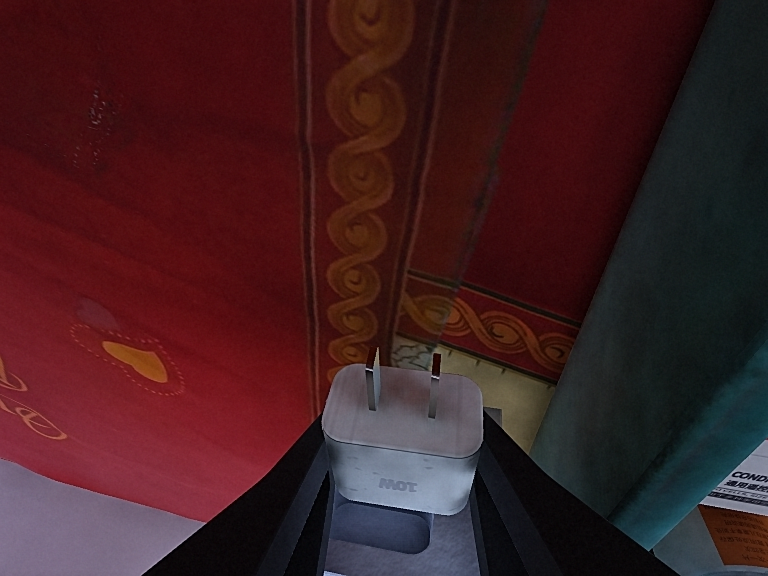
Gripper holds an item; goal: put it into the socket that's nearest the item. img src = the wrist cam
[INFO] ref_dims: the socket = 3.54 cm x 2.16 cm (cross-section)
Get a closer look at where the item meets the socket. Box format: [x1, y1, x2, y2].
[250, 236, 590, 576]
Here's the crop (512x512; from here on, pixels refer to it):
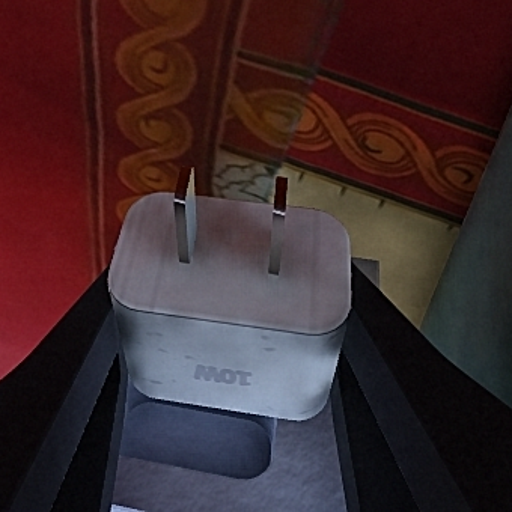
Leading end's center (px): (230, 351)
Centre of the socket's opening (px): (188, 408)
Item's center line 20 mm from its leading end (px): (230, 292)
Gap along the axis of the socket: 23 mm
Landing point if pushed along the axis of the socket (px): (228, 407)
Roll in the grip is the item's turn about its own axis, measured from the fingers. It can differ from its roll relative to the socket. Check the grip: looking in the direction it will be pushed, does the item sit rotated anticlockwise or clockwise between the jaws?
It sits rotated clockwise between the jaws.
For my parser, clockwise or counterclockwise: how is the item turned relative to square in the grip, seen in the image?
clockwise
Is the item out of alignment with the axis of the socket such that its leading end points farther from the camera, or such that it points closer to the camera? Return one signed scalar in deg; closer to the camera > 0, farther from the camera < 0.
-1
